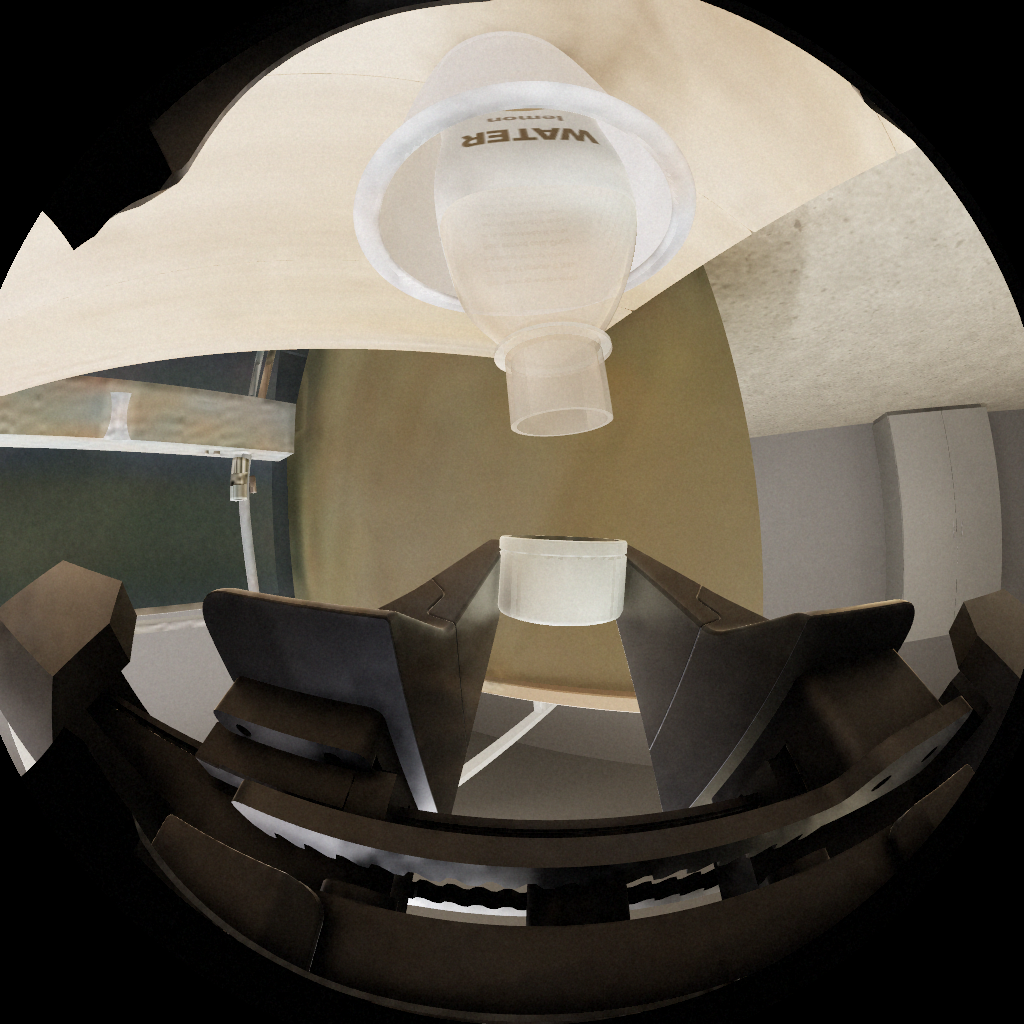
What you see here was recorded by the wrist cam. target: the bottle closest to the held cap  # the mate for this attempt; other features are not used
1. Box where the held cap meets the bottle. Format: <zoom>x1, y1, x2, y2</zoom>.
<zoom>440, 340, 780, 680</zoom>
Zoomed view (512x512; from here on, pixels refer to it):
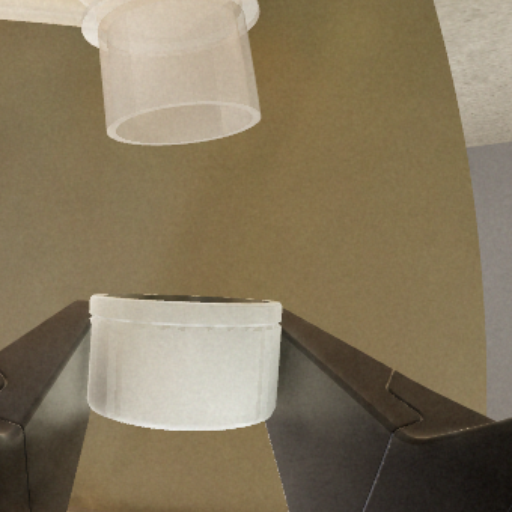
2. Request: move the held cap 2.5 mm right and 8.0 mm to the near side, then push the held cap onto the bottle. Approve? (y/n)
No. Swing the held cap's tail end 7 degrees right, pivoting on its leading end. Then make that move, and push it straight on.
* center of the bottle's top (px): [184, 126]
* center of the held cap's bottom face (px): [186, 298]
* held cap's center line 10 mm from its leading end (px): [183, 357]
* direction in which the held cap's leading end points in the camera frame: [0.04, -1.00, 0.03]
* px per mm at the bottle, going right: 6.2
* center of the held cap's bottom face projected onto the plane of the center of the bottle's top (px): [171, 139]
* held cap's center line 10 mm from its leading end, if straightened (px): [191, 356]
